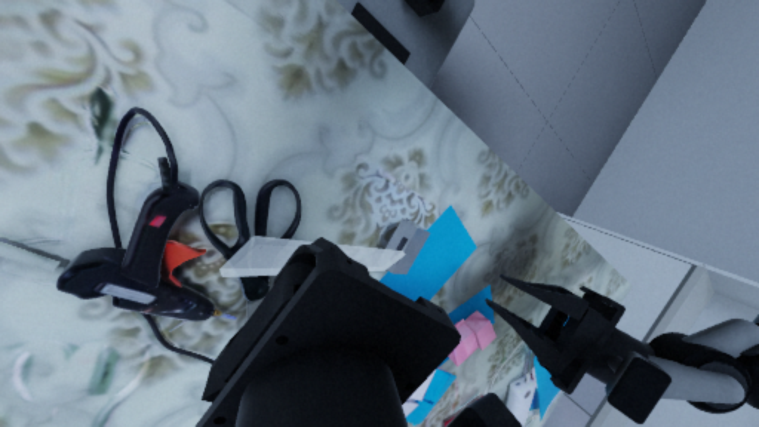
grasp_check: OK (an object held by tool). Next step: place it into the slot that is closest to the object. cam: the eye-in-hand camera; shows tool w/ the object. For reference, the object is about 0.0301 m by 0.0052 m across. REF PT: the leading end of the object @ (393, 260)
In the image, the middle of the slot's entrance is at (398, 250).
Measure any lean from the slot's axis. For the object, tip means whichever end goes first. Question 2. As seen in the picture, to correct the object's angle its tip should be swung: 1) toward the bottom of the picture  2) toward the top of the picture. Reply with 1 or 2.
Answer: 1
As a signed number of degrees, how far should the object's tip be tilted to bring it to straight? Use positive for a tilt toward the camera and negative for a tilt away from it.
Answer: +3°
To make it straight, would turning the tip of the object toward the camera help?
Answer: Yes
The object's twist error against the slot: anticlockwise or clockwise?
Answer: The twist error is clockwise.
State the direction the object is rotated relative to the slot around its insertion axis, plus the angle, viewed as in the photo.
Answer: clockwise, 23°
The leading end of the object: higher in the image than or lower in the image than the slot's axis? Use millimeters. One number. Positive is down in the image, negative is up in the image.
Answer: 11.9
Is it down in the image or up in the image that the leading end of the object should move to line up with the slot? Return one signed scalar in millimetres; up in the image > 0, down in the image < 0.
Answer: 11.9
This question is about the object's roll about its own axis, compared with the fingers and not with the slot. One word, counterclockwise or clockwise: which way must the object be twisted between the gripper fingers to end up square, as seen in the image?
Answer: counterclockwise
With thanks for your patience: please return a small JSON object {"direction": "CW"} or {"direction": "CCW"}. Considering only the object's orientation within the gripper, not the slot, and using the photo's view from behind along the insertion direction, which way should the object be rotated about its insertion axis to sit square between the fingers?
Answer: {"direction": "CCW"}
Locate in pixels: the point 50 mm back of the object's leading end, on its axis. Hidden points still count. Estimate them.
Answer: (371, 260)
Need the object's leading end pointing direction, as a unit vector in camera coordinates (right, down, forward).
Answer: [0.46, 0.15, 0.87]
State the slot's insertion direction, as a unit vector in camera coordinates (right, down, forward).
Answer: [0.50, 0.20, 0.84]
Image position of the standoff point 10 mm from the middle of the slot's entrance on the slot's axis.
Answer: (394, 249)
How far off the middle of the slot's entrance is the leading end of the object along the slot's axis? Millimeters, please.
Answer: Hard to tell at this size: roughly 0 to 25 mm. A closer look would help.
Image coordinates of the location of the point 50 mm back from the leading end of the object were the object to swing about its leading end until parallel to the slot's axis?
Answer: (368, 257)
